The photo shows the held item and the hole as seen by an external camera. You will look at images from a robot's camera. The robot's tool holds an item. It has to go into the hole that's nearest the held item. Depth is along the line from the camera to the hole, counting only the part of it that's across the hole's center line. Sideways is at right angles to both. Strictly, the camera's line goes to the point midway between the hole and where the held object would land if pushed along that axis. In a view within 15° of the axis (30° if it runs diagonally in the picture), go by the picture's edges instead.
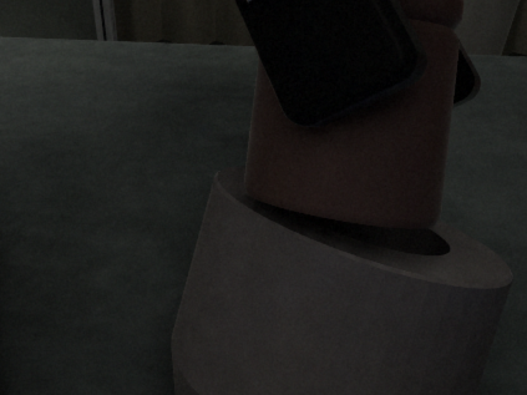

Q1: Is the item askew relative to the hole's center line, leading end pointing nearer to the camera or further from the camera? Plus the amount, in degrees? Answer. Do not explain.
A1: nearer, 5 degrees

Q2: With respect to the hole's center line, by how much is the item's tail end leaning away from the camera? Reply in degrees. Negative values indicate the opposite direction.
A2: 5

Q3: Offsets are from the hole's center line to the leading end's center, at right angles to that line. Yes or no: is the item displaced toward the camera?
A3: Yes

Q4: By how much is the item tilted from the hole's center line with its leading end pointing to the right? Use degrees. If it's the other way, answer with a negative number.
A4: 9

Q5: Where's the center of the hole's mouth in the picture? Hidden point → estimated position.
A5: (353, 215)

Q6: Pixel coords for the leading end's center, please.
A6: (337, 206)

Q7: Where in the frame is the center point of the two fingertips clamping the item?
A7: (397, 113)

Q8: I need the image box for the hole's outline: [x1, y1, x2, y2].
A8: [265, 182, 450, 255]

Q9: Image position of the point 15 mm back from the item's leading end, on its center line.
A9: (346, 121)

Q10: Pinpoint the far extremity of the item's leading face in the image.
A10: (342, 195)

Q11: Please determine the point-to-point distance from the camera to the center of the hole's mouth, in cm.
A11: 14.5 cm

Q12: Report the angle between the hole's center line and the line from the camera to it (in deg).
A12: 77 degrees

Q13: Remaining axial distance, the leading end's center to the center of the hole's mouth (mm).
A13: 3.5 mm

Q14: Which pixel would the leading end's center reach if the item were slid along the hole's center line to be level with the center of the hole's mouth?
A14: (331, 225)
